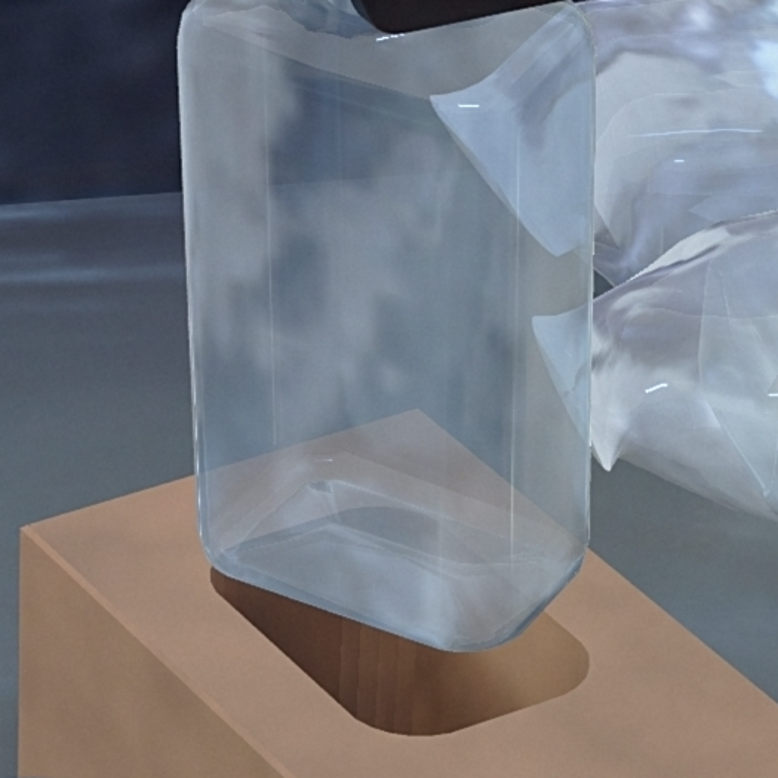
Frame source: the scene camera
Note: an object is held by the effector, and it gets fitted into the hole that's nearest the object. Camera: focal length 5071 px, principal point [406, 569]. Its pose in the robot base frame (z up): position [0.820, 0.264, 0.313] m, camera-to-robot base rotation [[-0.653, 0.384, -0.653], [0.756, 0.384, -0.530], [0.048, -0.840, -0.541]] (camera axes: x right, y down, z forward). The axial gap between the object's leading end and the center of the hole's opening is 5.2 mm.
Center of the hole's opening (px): [398, 617]
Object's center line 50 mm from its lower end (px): [387, 108]
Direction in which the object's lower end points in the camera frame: [0.01, 0.81, 0.59]
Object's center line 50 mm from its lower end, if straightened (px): [419, 92]
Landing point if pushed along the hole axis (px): [390, 608]

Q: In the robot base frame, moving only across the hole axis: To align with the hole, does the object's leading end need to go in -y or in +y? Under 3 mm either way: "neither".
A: neither

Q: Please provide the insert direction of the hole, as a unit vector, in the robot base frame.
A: [0.00, 0.00, -1.00]

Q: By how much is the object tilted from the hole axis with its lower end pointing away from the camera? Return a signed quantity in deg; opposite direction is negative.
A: +3.5

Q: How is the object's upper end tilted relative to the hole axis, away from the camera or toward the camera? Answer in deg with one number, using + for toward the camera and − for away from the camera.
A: +3.5

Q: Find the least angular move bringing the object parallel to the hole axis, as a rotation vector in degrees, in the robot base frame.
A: [0, -5, 0]

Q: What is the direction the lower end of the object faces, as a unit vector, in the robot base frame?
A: [-0.08, 0.00, -1.00]

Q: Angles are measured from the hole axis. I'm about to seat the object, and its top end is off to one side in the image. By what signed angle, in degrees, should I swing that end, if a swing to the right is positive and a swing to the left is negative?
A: 3.2°

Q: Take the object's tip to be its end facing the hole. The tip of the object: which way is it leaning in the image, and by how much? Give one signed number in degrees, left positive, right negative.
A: -3.2°

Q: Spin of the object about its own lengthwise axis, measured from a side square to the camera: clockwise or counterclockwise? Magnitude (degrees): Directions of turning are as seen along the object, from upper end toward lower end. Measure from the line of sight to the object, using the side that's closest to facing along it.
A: Clockwise, 30.9°

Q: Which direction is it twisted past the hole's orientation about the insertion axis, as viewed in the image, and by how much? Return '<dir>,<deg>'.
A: counterclockwise,26.4

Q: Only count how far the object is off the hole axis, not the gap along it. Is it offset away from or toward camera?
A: Away

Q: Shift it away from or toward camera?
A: Toward
